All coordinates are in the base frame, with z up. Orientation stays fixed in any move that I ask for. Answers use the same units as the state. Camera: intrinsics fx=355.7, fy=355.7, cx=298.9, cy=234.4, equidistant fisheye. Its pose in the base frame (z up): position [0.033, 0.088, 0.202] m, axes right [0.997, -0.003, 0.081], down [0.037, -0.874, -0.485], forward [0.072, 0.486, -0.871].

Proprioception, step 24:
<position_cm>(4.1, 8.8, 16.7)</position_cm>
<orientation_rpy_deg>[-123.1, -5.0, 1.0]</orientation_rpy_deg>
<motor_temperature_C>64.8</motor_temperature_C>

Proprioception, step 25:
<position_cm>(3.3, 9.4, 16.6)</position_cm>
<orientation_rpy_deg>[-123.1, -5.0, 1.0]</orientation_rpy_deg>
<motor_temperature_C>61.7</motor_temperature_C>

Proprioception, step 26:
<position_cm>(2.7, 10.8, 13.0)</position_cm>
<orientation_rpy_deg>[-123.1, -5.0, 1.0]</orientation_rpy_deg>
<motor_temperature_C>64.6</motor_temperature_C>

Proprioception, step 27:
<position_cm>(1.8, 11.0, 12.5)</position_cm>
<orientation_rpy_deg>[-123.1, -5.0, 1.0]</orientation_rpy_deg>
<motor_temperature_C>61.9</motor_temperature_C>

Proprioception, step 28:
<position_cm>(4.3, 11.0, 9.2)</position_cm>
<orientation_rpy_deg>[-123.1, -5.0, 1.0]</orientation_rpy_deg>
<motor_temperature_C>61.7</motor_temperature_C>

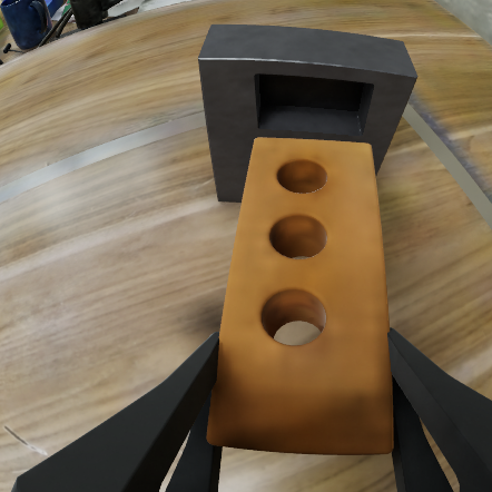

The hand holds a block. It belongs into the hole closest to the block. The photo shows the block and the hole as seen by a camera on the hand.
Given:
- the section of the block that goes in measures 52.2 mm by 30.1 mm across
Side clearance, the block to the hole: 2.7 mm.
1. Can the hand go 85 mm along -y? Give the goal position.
(4.3, 2.5, 9.2)
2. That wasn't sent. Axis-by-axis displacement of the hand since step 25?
(1.0, 1.6, -7.4)
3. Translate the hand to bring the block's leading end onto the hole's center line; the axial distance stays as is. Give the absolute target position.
(4.2, 11.0, 10.1)
